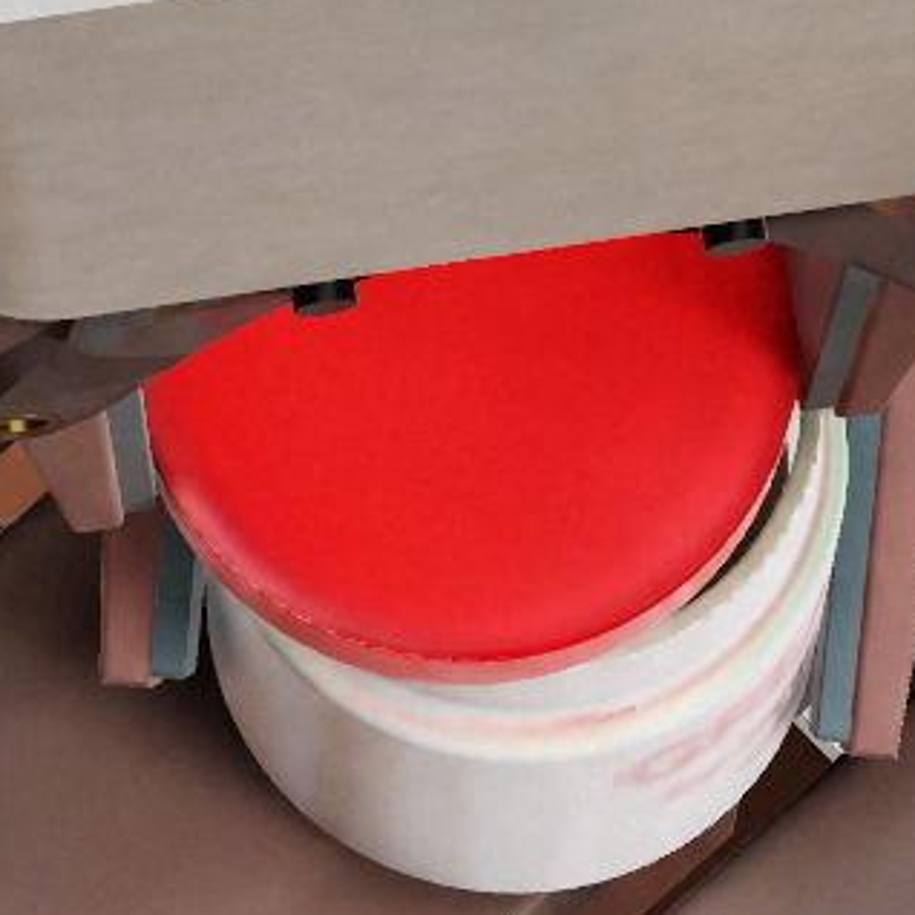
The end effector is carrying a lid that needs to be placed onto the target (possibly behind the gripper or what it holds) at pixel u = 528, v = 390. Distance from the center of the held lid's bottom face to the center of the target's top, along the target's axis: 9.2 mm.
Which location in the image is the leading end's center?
(462, 360)

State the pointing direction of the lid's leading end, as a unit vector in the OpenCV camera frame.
[-0.05, 0.14, 0.99]

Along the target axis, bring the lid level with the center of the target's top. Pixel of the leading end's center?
(460, 399)

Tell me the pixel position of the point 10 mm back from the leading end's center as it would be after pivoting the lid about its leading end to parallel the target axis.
(465, 317)

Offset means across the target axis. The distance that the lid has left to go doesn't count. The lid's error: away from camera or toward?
Toward the camera.

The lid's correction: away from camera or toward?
Away from the camera.

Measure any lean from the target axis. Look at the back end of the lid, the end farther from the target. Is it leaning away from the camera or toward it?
Toward it
